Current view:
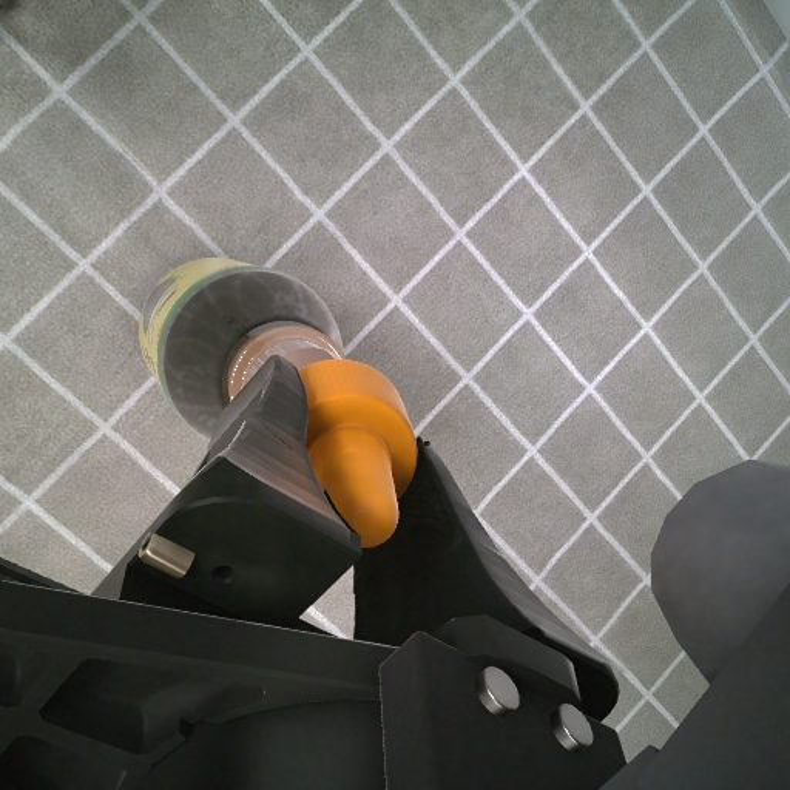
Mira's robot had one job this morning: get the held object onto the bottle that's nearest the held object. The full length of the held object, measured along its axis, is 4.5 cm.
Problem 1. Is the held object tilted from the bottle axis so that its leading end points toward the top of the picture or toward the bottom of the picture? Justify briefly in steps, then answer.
Leading end at [333, 425]
30 mm back along its center line: [357, 490]
If it were straight, that would be at [377, 457]
The difference has a component of 32.1 px toward the bottom of the picture
At about 5.1 px/mm, that's 32.1 / 5.1 = 6.3 mm
Its back end leans asin(6.3 / 30) = 12° that way, so its leading end points toward the top of the picture
Answer: Up
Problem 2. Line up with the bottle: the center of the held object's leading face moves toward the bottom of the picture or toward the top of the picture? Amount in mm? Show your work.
Leading end at [333, 425], bottle at [295, 390]
Gap along the axis ≈ 31.4 mm
Pushed straight on, it lands at [299, 399]
Its miss has a component of 9.4 px toward the bottom of the picture
Scale that way ≈ 3.93 px/mm
Offset = 9.4 / 3.93 = 2.4 mm
Answer: 2.4 mm up
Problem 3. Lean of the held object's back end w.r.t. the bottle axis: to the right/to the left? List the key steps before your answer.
Leading end at [333, 425]
30 mm back along its center line: [357, 490]
If it were straight, that would be at [377, 457]
The difference has a component of 18.6 px to the left
At about 5.05 px/mm, that's 18.6 / 5.05 = 3.7 mm
Its back end leans asin(3.7 / 30) = 7° that way, so its leading end points to the right
Answer: Left
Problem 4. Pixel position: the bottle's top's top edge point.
[294, 338]
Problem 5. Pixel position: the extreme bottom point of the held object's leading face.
[332, 489]
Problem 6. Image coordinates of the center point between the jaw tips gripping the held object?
[333, 430]
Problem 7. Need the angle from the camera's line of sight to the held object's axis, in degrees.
26
